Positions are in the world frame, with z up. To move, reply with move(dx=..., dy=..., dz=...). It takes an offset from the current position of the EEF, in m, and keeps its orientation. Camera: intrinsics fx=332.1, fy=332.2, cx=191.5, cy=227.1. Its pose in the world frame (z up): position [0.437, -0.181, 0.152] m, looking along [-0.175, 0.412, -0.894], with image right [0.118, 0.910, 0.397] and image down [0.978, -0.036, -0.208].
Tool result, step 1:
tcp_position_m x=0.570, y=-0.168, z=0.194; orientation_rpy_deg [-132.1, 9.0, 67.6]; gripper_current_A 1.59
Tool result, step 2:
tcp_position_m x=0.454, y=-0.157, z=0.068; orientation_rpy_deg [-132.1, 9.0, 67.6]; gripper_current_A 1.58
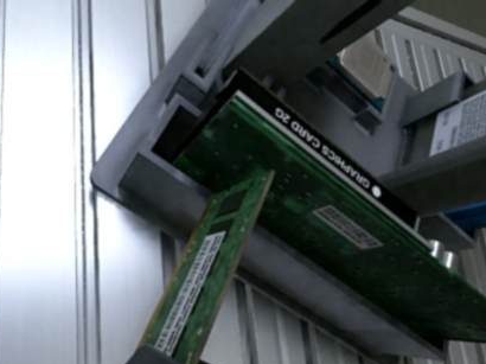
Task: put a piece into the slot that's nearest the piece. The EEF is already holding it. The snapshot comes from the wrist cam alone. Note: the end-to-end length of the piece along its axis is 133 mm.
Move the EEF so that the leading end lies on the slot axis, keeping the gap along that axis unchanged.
move(dx=0.006, dy=0.008, dz=0.009)
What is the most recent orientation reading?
[-132.1, 9.0, 67.6]
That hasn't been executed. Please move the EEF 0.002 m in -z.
move(dx=0.000, dy=0.000, dz=-0.002)
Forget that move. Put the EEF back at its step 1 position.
move(dx=0.116, dy=-0.011, dz=0.126)
